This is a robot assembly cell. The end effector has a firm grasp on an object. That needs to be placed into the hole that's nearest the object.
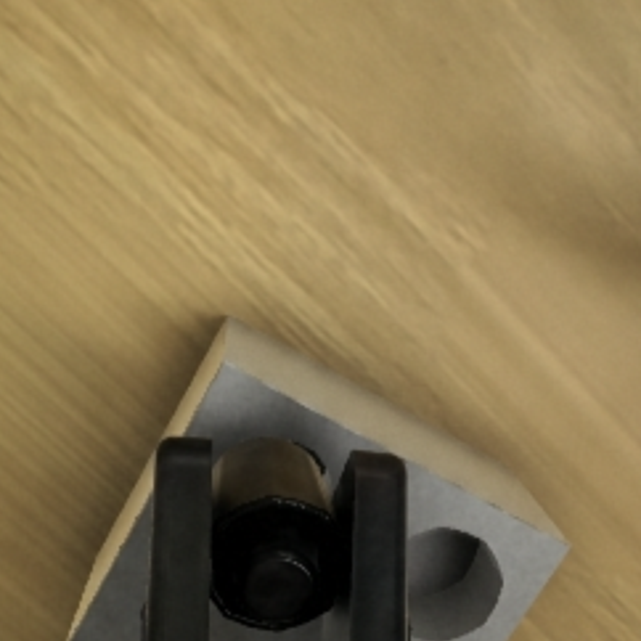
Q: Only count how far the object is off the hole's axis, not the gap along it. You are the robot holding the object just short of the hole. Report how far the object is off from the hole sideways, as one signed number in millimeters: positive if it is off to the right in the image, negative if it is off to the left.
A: -1 mm

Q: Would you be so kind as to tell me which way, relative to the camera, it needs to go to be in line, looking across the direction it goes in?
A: Away from the camera

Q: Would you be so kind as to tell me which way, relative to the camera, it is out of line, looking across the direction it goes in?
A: Toward the camera

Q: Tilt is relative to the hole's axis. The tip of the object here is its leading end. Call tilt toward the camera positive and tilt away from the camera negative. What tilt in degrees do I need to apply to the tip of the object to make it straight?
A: -5°

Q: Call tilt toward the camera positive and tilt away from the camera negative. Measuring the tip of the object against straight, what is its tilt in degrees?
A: +5°

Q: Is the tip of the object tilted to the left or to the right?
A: The tip is tilted to the left.

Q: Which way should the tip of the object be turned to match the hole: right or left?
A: Right

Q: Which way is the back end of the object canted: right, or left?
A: It's canted right.
